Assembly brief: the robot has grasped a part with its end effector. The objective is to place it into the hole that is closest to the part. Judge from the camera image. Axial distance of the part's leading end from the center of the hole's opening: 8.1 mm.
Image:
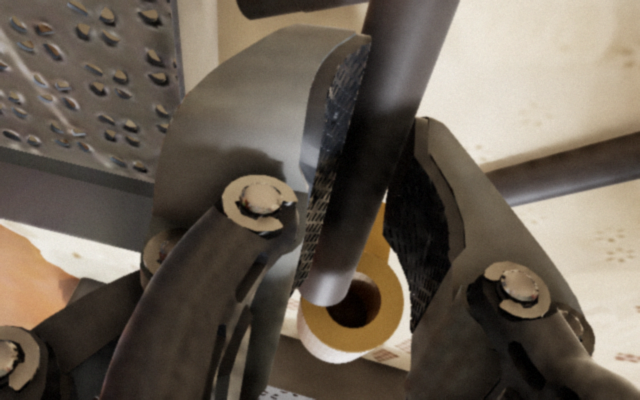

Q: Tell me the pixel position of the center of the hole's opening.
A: [352, 299]

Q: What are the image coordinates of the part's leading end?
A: [321, 284]

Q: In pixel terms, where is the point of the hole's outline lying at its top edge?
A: [352, 271]

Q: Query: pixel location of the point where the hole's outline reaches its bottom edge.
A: [353, 328]

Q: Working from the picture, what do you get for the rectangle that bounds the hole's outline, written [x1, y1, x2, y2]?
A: [324, 271, 381, 328]

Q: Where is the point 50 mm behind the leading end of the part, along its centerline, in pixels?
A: [365, 149]

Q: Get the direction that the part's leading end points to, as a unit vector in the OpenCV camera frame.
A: [-0.17, 0.65, 0.74]

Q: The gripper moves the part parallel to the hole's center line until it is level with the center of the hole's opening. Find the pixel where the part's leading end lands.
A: [320, 289]

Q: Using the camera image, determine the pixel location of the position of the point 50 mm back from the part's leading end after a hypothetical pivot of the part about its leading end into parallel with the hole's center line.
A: [339, 235]

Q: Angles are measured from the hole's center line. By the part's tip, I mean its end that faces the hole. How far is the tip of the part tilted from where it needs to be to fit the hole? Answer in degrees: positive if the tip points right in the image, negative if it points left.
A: -7°

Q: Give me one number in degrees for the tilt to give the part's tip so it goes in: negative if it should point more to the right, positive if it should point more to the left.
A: -7°

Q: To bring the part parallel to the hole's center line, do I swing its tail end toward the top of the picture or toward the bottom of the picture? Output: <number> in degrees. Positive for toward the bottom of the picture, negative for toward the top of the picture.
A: 22

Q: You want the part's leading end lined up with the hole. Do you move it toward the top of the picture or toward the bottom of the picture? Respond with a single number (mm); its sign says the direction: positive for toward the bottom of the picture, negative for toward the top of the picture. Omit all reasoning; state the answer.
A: 2.6

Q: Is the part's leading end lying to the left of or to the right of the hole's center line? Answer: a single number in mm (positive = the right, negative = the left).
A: -9.0
